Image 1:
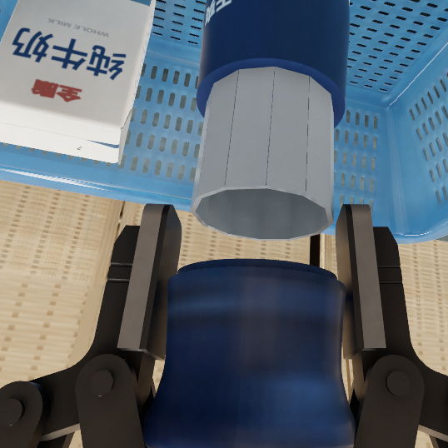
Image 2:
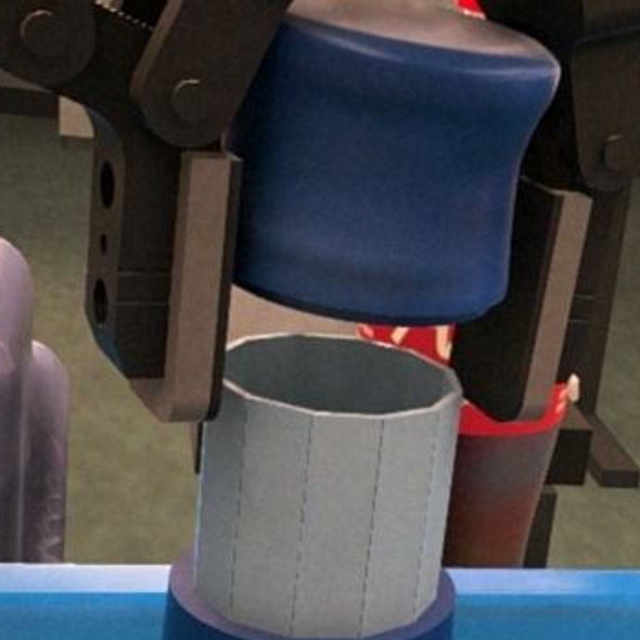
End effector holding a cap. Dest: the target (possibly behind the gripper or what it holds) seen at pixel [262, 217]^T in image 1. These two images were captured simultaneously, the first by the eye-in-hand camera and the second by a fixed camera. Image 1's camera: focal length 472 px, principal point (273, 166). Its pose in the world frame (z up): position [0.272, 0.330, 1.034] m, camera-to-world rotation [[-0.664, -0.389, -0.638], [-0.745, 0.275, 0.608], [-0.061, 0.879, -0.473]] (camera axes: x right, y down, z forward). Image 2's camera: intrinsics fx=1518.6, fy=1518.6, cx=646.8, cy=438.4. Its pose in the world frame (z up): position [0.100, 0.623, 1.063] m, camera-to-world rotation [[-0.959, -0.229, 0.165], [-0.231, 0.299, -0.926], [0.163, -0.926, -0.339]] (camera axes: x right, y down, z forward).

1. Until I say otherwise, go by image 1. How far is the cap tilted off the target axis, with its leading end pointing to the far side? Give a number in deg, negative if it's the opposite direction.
-3
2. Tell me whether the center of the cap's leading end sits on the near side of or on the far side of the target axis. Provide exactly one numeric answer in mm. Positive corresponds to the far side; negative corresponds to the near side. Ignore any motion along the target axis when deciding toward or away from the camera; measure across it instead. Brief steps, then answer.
Image 1: leading end at (257, 278), target at (262, 217)
Image 2: leading end at (353, 276), target at (336, 372)
Let g be the gap along the axis, d the offset away from image 1's camera, and s the offset to the right in image 1
s ≈ 0.0 mm
In image 1 it looks 15.9 mm out along the axis: 0.93 g + 0.37 d = 15.9
In image 2 it looks 14.3 mm out along the axis: 0.95 g - 0.3 d + 0.13 s = 14.3
Solving: g = 16.0 mm, d = 2.9 mm
Answer: 2.9
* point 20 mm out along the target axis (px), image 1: (256, 291)
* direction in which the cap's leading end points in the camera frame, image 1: [0.03, -0.90, 0.43]
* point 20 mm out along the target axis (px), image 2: (349, 246)
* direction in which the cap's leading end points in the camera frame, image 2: [-0.22, 0.91, 0.36]
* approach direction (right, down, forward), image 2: [-0.16, 0.93, 0.34]
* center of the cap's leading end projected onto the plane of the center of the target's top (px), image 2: (342, 378)
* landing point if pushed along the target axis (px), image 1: (261, 220)
